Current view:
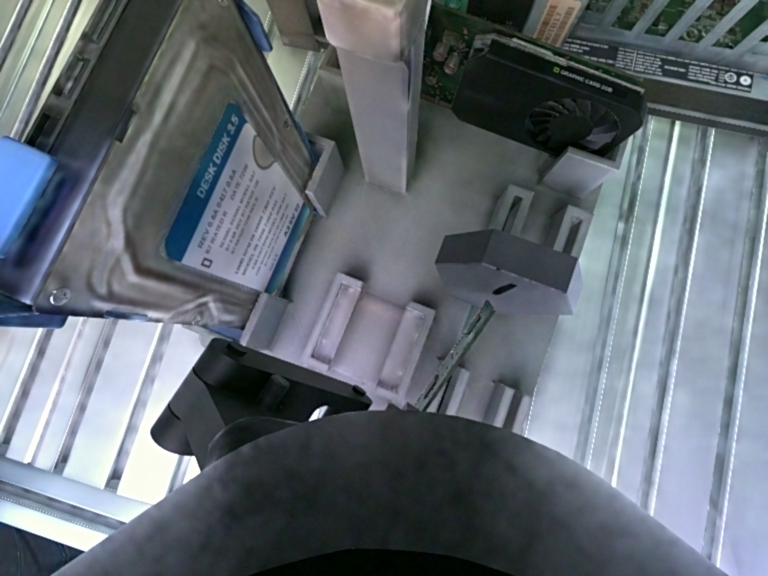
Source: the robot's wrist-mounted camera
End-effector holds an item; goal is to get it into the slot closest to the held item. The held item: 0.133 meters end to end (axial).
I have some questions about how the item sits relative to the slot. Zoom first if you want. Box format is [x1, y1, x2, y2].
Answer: [410, 250, 650, 490]
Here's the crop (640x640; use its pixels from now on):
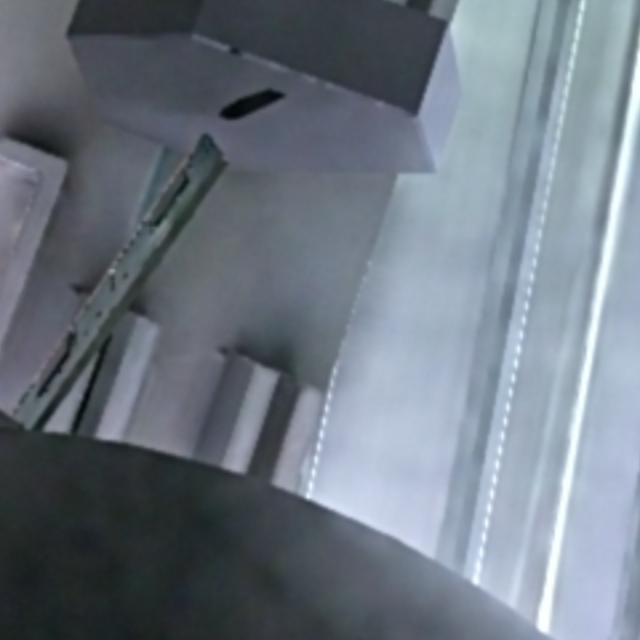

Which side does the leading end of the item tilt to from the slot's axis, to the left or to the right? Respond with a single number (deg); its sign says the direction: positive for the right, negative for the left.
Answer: 15

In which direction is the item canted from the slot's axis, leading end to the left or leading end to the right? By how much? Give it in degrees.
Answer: Right, 15°

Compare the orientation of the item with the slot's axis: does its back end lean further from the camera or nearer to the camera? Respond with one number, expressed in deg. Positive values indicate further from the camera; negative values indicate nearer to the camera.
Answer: 14

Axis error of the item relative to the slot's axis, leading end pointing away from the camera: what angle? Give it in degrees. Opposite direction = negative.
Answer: -14

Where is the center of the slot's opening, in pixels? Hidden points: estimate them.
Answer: [246, 106]

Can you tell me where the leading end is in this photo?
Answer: [215, 145]

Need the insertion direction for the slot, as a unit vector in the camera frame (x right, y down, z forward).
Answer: [0.36, -0.92, 0.12]

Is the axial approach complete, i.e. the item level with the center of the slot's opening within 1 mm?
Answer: No

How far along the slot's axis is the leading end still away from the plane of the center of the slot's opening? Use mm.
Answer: 8.0 mm

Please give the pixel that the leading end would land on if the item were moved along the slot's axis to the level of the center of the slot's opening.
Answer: [231, 100]
